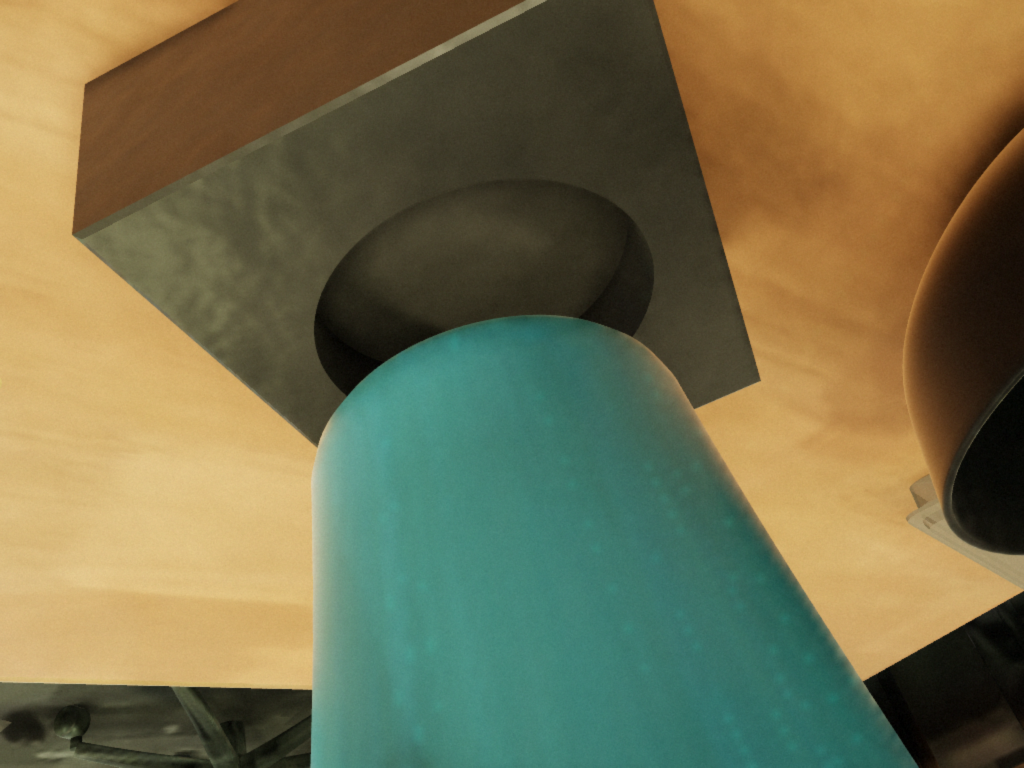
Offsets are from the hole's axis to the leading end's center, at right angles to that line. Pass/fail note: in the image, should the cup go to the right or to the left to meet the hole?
To the right
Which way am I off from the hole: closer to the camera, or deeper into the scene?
Closer to the camera.
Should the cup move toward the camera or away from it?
away
